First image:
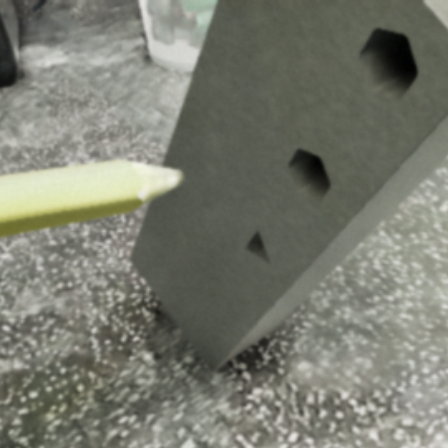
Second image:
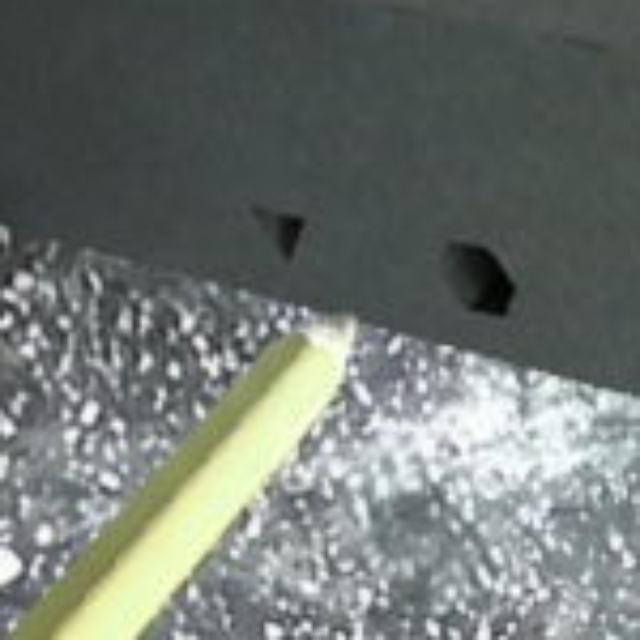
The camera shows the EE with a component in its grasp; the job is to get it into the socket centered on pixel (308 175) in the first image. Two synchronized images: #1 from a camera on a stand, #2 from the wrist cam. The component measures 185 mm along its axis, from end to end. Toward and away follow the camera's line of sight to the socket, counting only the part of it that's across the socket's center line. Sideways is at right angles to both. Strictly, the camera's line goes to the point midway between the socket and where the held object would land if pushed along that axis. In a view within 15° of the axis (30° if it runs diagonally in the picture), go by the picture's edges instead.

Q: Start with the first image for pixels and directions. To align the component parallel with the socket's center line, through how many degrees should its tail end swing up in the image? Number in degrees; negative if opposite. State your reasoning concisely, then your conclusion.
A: Leading end at (181, 176)
30 mm back along its center line: (14, 204)
If it were straight, that would be at (24, 255)
The difference has a component of 47.1 px up in the image
At about 7.12 px/mm, that's 47.1 / 7.12 = 6.6 mm
Its tail end leans asin(6.6 / 30) = 13° that way, so its leading end points down in the image
So: -13
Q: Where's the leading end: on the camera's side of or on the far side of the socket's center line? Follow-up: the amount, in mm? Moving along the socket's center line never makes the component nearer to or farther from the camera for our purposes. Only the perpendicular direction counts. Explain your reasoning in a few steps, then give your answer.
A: The first image: leading end at (181, 176), socket at (308, 175)
The second image: leading end at (347, 318), socket at (476, 279)
Let g be the gap along the axis, d the offset away from the first image's camera, and s the offset downward in the first image
s ≈ -10.1 mm
In the first image it looks 18.6 mm out along the axis: 0.77 g + 0.64 d + 0.03 s = 18.6
In the second image it looks -6.5 mm across the axis (right is positive): -0.93 d + 0.38 s = -6.5
Solving: g = 22.2 mm, d = 2.9 mm
So: Far side, 2.9 mm
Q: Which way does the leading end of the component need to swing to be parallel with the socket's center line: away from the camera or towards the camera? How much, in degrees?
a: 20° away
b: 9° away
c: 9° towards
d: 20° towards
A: c
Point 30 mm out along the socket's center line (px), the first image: (180, 247)
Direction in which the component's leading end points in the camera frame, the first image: [0.77, -0.27, 0.58]
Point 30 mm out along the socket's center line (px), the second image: (315, 440)
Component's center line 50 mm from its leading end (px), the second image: (105, 597)
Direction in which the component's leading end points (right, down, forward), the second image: [0.32, -0.46, 0.83]
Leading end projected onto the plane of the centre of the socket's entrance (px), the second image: (468, 201)
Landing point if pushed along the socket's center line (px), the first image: (275, 129)
